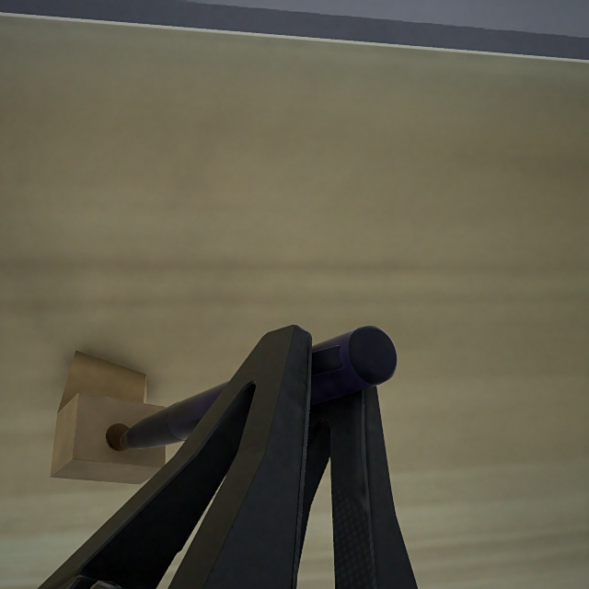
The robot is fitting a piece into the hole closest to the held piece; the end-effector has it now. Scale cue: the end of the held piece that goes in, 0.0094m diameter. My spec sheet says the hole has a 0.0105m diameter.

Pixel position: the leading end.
(124, 441)
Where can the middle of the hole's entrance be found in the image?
(119, 437)
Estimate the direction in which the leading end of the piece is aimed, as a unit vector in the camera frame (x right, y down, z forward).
[-0.60, 0.32, 0.73]
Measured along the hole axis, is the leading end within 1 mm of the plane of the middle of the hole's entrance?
yes
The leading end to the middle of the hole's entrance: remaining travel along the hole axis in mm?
0 mm
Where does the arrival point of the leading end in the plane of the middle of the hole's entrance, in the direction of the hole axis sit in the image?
(124, 441)
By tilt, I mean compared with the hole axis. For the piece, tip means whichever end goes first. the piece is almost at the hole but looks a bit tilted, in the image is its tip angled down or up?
its tip is angled up.
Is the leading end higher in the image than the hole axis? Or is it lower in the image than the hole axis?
lower
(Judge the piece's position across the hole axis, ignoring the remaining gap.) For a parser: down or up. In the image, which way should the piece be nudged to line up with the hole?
up
